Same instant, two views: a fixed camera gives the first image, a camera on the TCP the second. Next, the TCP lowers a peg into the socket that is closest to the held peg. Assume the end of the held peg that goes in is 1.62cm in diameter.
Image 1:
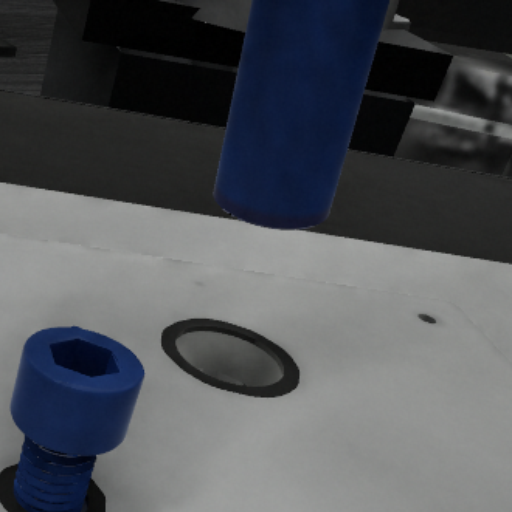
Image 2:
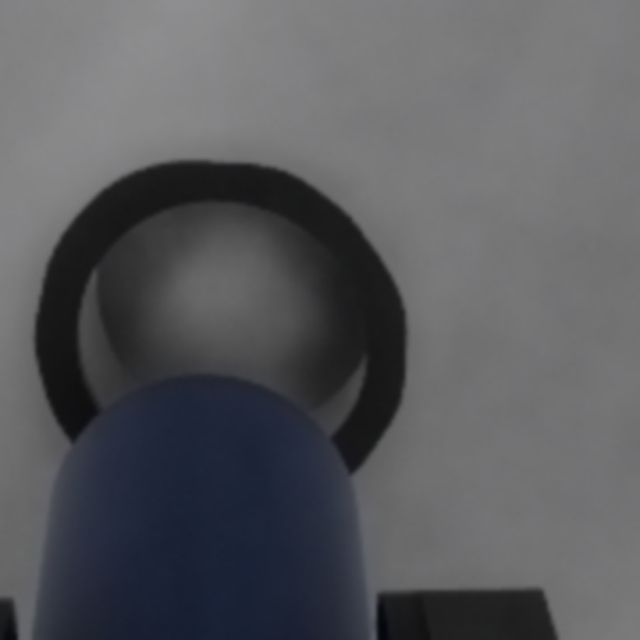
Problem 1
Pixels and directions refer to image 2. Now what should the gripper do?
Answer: Tilt the peg's tail end 5 degrees left and 6 degrees farther from the camera, pivoting on its leading end. Shift the peg 1.8 mm left. Then slide it straight in.
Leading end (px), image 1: (270, 204)
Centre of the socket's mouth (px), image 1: (229, 355)
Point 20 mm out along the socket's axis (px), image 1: (272, 237)
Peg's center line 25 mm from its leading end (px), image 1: (314, 22)
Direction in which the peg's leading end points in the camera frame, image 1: [-0.08, 0.80, 0.59]
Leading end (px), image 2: (203, 527)
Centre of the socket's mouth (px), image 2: (221, 343)
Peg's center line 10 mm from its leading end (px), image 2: (202, 599)
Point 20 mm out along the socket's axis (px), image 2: (178, 487)
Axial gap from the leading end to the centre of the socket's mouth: 24.7 mm
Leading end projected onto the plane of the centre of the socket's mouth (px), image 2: (253, 345)
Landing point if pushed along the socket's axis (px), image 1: (217, 352)
